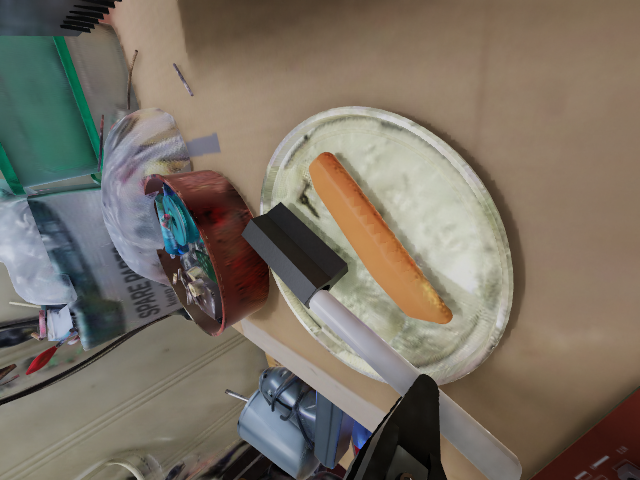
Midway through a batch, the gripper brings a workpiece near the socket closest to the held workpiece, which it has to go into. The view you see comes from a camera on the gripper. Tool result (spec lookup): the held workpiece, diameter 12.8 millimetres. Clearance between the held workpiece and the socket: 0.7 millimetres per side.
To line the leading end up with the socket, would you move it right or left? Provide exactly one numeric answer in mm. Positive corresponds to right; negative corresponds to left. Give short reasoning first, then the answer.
Leading end at [316, 297], socket at [320, 294]
Gap along the axis ≈ 1.5 mm
Pushed straight in, it lands at [314, 295]
Its miss has a component of 5.3 px left
Scale that way ≈ 1.87 px/mm
Offset = 5.3 / 1.87 = 2.8 mm
Answer: 2.8
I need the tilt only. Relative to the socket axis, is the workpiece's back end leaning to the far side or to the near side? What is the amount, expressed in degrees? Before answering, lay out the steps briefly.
If it were straight, the workpiece would be seen about 75° from end-on
It's seen about 71° from end-on
Its back end leans 75 - 71 = 4° to the near side, so its leading end points to the far side
Answer: 4° to the near side
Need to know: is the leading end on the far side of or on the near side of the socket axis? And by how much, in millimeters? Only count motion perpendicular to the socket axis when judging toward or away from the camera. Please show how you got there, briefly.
Leading end at [316, 297], socket at [320, 294]
Gap along the axis ≈ 1.5 mm
Pushed straight in, it lands at [314, 295]
Its miss has a component of 3.3 px to the near side
Scale that way ≈ 0.49 px/mm
Offset = 3.3 / 0.49 = 6.7 mm
Answer: 6.7 mm to the near side
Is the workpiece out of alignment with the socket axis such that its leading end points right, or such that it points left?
Left
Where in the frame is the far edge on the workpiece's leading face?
[318, 300]
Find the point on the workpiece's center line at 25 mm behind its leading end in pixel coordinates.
[352, 330]
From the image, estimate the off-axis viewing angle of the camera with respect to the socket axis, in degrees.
75
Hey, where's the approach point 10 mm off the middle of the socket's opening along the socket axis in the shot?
[333, 307]
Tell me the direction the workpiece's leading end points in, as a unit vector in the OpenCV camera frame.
[-0.71, -0.55, 0.44]
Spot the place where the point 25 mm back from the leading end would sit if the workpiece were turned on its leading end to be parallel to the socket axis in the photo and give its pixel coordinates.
[350, 334]
